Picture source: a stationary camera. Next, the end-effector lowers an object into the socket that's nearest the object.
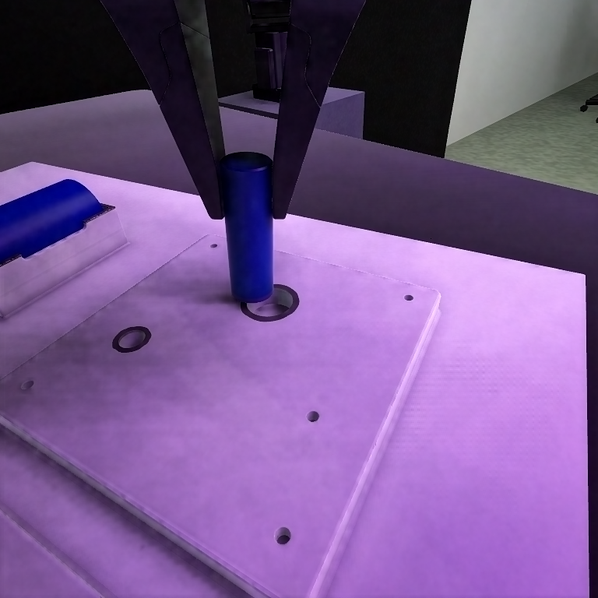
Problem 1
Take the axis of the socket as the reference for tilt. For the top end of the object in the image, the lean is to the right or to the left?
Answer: right

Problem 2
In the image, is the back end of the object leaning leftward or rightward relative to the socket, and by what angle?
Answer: Rightward, 5°

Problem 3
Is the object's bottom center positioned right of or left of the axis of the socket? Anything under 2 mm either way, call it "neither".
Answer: Left

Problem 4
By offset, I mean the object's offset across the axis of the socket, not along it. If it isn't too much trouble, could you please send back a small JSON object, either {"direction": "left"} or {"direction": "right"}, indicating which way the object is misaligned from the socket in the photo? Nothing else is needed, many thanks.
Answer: {"direction": "left"}

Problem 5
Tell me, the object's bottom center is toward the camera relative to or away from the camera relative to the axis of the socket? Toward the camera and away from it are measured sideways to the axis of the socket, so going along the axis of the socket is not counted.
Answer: Away

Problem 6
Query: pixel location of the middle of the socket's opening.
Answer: (269, 301)

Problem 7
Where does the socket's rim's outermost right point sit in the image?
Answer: (292, 298)

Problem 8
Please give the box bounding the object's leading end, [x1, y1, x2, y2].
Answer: [231, 278, 273, 304]

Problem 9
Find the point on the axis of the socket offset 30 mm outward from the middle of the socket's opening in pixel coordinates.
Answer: (261, 228)

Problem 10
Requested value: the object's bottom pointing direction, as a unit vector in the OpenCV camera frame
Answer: [-0.04, 0.78, 0.63]

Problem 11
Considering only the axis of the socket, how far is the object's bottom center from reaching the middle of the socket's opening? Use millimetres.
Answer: 1.9 mm

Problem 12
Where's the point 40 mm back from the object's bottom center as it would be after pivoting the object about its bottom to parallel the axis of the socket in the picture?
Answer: (236, 189)

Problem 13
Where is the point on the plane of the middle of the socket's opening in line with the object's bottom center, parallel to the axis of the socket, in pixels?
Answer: (253, 294)
